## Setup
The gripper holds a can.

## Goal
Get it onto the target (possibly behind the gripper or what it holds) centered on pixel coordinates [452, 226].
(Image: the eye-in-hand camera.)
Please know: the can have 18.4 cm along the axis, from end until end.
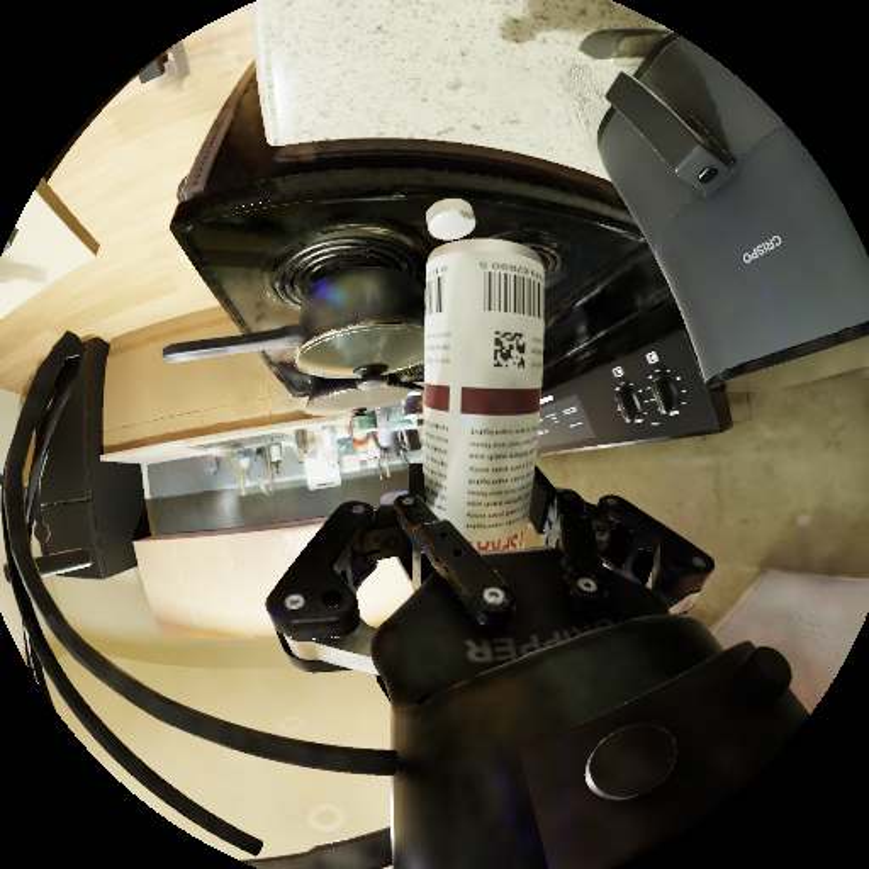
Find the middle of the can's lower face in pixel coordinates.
(485, 257)

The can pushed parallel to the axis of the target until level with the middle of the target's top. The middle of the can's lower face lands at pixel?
(468, 205)

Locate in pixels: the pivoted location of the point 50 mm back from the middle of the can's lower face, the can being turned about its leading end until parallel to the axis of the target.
(511, 357)

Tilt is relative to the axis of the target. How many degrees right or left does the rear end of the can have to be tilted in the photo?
14° right.

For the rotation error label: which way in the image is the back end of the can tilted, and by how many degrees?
Left, 14°

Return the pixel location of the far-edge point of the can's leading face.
(490, 271)

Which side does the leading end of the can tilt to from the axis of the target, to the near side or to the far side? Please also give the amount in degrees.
Near side, 15°

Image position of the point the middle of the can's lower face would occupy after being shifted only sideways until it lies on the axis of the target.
(466, 276)

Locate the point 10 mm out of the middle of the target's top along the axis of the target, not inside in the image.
(456, 239)

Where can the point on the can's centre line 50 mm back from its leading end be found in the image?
(483, 364)

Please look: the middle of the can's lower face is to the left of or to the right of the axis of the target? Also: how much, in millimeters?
Right, 11.2 mm

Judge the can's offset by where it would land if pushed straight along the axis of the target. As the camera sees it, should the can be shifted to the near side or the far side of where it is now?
the far side
